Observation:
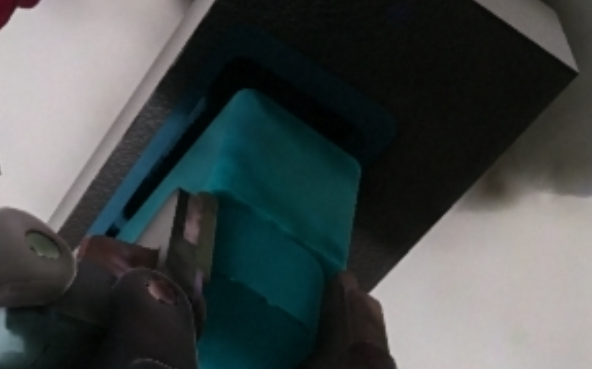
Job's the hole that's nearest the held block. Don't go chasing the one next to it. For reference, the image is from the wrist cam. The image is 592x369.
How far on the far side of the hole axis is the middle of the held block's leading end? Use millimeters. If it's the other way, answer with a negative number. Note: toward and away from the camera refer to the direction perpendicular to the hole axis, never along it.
0.0
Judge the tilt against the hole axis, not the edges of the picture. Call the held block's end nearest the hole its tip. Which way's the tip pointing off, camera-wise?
Toward the camera.
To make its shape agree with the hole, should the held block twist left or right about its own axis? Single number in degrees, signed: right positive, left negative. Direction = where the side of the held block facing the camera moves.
-3
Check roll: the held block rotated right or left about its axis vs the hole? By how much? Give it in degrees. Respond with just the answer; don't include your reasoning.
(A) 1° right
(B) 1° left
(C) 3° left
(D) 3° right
D
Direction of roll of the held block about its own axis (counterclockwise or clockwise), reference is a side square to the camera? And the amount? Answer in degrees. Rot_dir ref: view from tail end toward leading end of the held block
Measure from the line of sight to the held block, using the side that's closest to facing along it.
22° clockwise
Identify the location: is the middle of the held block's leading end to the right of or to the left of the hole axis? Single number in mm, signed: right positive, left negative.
0.8
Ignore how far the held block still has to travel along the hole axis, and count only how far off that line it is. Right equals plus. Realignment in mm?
-0.8 mm
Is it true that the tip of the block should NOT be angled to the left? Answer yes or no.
no
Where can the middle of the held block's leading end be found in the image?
(222,218)
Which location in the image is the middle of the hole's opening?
(222,201)
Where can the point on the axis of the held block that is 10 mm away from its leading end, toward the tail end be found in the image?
(215,244)
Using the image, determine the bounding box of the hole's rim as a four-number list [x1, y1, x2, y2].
[87, 49, 373, 328]
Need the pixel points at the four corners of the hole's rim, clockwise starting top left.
(236,49), (373,136), (210,328), (87,258)
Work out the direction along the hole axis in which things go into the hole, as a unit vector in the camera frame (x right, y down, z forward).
[0.11, -0.57, 0.82]
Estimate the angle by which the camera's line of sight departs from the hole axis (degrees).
33
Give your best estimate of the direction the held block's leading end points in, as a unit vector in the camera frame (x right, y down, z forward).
[0.17, -0.60, 0.78]
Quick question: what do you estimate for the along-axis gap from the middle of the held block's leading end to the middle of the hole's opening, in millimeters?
7.0
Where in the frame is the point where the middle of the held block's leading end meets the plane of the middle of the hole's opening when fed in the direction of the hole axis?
(225,201)
